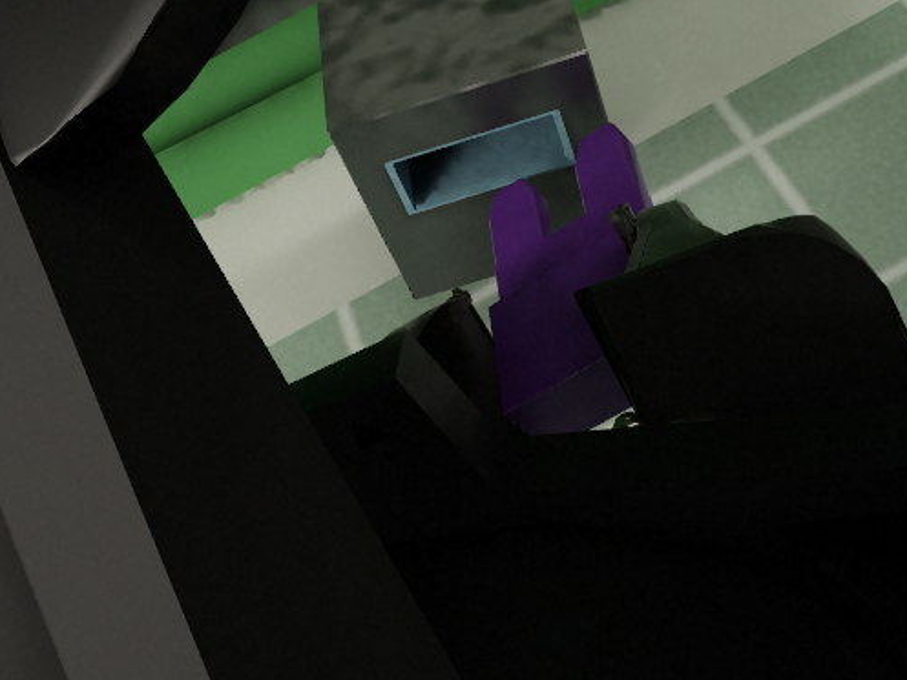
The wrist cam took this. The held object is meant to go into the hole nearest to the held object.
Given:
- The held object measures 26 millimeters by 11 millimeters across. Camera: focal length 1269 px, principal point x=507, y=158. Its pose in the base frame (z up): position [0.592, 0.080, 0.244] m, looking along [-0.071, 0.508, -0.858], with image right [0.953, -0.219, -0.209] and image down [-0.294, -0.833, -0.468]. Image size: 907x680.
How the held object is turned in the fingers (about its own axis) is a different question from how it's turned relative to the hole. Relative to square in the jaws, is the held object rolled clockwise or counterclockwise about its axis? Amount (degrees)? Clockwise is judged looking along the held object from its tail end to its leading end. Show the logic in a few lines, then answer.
Across its leading end, its midline runs from x=495, y=201 to x=618, y=124
Square in the fingers, that would run from x=489, y=195 to x=623, y=131
So it's rolled about 8° counterclockwise
=> counterclockwise, 8 degrees
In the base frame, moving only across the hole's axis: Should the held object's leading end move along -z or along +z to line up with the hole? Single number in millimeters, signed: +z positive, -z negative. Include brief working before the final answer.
Move right ≈ -11.5 mm, along [1.00, -0.02, -0.09]
Move to the far side ≈ 0.3 mm, along [-0.09, -0.27, -0.96]
z: -11.5 × -0.09 + 0.3 × -0.96 = 0.7 mm
=> 0.7
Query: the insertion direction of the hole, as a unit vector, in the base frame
[0.00, 0.96, -0.27]
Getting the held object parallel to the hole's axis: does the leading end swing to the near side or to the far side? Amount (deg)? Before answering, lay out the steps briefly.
If it were straight, the held object would be seen about 45° from end-on
It's seen about 40° from end-on
Its tail end leans 45 - 40 = 5° to the near side, so its leading end points to the far side
=> near side, 5 degrees
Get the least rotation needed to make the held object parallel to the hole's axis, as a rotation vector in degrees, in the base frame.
[5, 0, 1]
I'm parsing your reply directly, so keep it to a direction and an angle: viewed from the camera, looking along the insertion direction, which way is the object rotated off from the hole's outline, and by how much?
counterclockwise 20°
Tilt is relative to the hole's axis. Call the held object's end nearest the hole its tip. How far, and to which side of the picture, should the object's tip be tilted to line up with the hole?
2° to the left
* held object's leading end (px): x=555, y=163
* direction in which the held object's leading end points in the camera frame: [-0.11, -0.62, 0.77]
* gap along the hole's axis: 4.2 mm
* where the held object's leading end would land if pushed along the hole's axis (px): x=550, y=146
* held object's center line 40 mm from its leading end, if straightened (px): x=609, y=362
